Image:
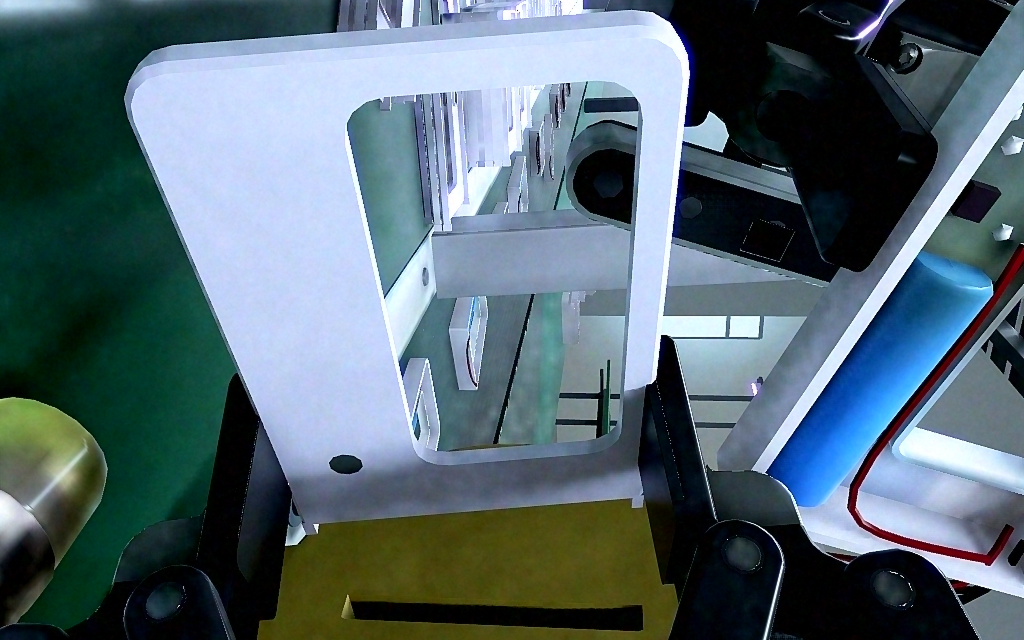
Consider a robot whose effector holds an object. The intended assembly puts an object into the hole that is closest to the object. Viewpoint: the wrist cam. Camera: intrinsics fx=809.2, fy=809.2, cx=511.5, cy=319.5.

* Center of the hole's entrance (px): (490, 612)
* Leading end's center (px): (474, 510)
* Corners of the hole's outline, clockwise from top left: (347, 594), (642, 605), (643, 631), (340, 618)
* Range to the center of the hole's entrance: 19.2 cm
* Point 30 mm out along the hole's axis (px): (476, 523)
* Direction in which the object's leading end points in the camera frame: [0.05, 0.71, 0.70]
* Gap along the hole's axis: 33.7 mm
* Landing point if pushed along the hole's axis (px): (490, 611)

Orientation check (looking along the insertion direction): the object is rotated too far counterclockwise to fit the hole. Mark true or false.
True

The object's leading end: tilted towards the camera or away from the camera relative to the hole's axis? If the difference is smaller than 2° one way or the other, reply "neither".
Away

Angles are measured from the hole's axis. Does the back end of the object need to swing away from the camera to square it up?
Yes

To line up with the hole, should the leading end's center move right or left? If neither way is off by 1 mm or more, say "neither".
neither
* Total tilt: 9°
